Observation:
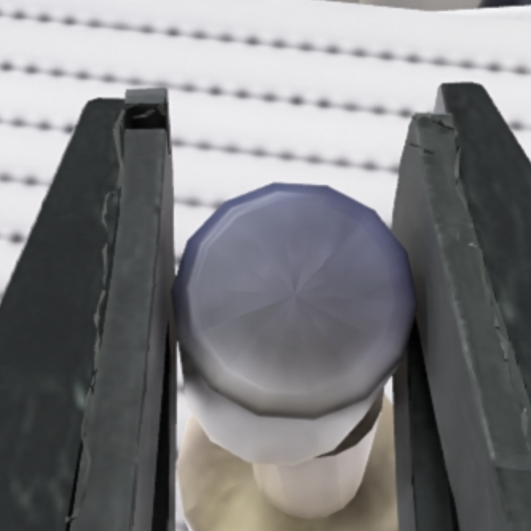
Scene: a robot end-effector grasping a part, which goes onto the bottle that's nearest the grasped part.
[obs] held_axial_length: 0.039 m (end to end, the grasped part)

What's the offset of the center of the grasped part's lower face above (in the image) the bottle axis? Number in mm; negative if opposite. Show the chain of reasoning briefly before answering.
Bottom at (276, 371), bottle at (312, 386)
Gap along the axis ≈ 2.0 mm
Pushed straight on, it lands at (276, 377)
Its miss has a component of 9.9 px up in the image
Scale that way ≈ 11.77 px/mm
Offset = 9.9 / 11.77 = 0.8 mm
Answer: 0.8

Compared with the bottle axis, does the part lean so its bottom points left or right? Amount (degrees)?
2 deg left

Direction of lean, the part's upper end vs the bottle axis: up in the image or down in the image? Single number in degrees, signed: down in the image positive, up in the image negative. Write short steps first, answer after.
Bottom at (276, 371)
30 mm back along its center line: (289, 317)
If it were straight, that would be at (270, 253)
The difference has a component of 62.8 px down in the image
At about 15.38 px/mm, that's 62.8 / 15.38 = 4.1 mm
Its upper end leans asin(4.1 / 30) = 8° that way, so its bottom points up in the image
Answer: 8
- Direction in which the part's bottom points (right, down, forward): [0.07, 0.28, 0.96]
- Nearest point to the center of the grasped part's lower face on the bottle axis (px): (313, 380)
